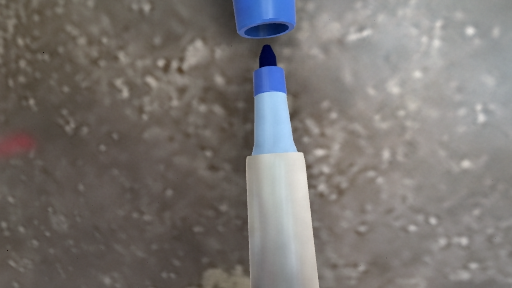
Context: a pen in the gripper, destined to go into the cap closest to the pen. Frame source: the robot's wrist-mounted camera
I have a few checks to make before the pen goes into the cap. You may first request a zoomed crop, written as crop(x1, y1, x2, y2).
crop(200, 0, 400, 200)
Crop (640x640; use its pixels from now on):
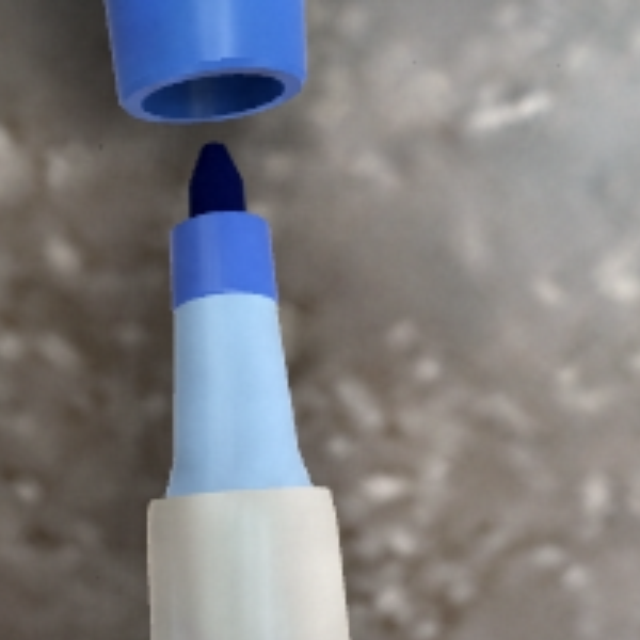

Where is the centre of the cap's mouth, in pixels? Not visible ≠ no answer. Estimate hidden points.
(212, 98)

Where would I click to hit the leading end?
(212, 145)

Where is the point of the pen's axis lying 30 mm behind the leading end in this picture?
(241, 532)

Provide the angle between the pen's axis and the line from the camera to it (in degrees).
62°

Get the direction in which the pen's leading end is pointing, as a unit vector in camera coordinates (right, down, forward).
[-0.07, -0.99, 0.11]

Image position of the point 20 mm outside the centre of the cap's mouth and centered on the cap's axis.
(234, 352)

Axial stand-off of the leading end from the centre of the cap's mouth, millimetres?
4 mm

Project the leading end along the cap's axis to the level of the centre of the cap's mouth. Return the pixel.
(208, 92)

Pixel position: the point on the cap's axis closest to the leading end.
(217, 149)

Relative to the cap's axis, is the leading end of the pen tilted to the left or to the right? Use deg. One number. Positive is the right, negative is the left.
1

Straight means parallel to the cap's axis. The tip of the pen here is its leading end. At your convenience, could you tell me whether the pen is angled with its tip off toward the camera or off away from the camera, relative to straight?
Away

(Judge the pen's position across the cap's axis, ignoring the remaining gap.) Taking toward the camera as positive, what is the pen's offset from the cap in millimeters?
2 mm

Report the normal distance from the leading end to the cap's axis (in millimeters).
2 mm
